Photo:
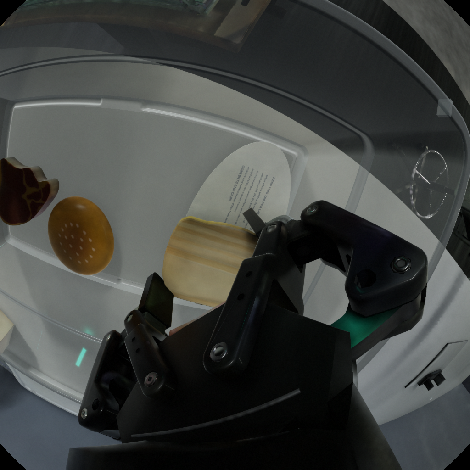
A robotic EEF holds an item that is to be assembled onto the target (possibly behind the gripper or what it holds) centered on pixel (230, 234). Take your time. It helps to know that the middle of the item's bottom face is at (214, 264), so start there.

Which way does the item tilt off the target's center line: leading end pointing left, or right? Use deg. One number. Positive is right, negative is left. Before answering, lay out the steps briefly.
Leading end at (214, 264)
10 mm back along its center line: (214, 270)
If it were straight, that would be at (213, 271)
The difference has a component of 0.5 px right
At about 1.54 px/mm, that's 0.5 / 1.54 = 0.3 mm
Its rear end leans asin(0.3 / 10) = 2° that way, so its leading end points left
Answer: -2
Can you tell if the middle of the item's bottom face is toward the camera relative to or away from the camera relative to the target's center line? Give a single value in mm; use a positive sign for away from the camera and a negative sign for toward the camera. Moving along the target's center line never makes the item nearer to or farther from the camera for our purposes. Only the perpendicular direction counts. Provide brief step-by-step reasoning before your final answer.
Leading end at (214, 264), target at (230, 234)
Gap along the axis ≈ 19.5 mm
Pushed straight on, it lands at (214, 251)
Its miss has a component of 17.1 px away from the camera
Scale that way ≈ 1.2 px/mm
Offset = 17.1 / 1.2 = 14.3 mm
Answer: 14.3
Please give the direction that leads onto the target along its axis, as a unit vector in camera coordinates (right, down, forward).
[-0.07, -0.38, 0.92]
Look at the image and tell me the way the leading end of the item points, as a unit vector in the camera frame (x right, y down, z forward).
[-0.10, -0.30, 0.95]
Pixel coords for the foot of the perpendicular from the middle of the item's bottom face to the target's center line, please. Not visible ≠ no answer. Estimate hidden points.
(231, 245)
